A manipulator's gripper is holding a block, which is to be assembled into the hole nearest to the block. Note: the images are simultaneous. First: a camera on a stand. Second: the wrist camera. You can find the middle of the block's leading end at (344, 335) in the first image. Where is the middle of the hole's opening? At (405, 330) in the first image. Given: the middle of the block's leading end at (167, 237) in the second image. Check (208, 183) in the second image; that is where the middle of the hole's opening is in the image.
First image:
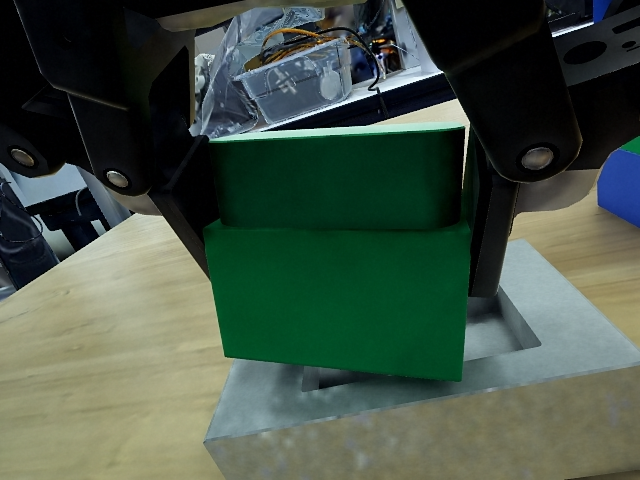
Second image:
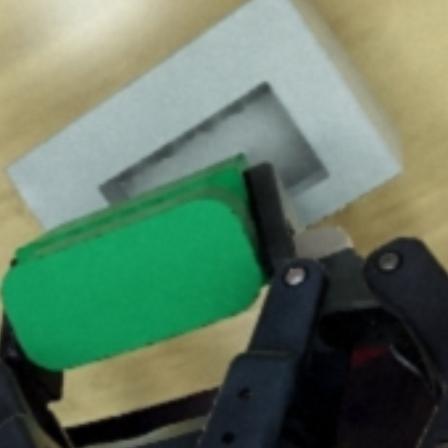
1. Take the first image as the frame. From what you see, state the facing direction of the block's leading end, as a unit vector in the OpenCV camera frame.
[0.07, 0.94, 0.33]
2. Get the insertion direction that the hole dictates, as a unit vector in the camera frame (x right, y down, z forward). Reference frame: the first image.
[0.30, 0.87, 0.38]
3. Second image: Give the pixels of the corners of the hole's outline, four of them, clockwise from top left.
(96, 186), (266, 80), (330, 176), (156, 272)
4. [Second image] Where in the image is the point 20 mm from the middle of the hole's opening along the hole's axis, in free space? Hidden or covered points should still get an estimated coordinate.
(190, 206)
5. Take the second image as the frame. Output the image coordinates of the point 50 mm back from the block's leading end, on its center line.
(132, 281)
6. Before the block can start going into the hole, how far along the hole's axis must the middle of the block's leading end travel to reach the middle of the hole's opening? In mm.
8.6 mm
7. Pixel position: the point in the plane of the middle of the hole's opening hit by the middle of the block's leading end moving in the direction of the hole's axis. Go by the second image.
(175, 226)
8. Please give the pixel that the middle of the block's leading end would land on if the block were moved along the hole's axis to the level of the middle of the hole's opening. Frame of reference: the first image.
(351, 357)
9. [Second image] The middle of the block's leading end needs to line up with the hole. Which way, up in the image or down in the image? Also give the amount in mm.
Up, 15.8 mm
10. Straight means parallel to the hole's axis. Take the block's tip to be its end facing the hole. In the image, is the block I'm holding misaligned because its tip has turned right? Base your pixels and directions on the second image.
No
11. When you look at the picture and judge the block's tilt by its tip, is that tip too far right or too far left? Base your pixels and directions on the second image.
The tip is too far left.
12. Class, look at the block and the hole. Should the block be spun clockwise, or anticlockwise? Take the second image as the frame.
anticlockwise
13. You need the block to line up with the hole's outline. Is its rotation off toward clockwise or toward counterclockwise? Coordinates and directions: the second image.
It's off toward clockwise.
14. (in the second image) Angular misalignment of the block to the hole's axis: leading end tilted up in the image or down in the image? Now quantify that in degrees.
Down, 12°
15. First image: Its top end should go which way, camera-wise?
Toward the camera.
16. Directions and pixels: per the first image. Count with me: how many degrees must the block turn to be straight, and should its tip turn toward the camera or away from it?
4 degrees, away from the camera.
